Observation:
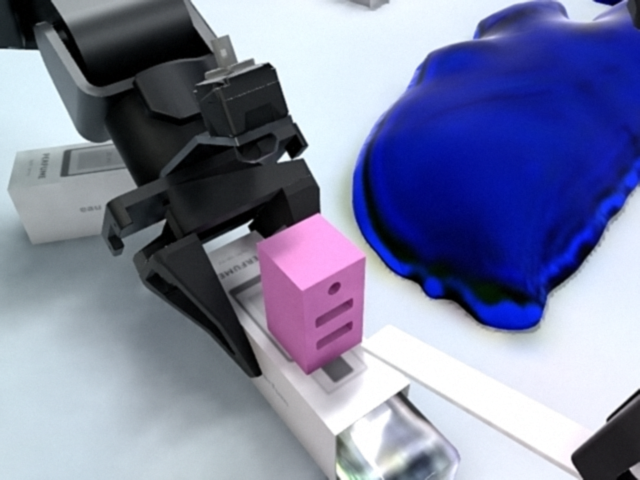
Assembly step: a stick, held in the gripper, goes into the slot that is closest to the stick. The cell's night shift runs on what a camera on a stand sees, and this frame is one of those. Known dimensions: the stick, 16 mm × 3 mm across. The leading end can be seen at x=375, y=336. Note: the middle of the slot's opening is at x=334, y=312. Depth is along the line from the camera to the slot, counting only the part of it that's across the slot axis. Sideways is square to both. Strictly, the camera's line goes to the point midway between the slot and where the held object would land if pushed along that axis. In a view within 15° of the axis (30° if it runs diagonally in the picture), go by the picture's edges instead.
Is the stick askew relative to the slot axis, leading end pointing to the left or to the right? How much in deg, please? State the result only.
left, 12°

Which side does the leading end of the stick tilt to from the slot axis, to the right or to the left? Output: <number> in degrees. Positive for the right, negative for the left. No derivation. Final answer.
-12

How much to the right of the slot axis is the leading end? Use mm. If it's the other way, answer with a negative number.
5

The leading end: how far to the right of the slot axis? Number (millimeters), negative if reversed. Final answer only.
5

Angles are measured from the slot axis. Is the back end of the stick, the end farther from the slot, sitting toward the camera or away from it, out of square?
Toward the camera

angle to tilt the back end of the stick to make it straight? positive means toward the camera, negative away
-14°
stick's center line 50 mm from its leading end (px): x=477, y=393
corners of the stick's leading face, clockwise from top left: x=359, y=344, x=389, y=323, x=390, y=329, x=361, y=350
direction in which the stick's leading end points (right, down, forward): [-0.61, -0.26, 0.75]
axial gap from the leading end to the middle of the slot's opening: 20 mm
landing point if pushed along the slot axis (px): x=344, y=306
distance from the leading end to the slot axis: 5 mm
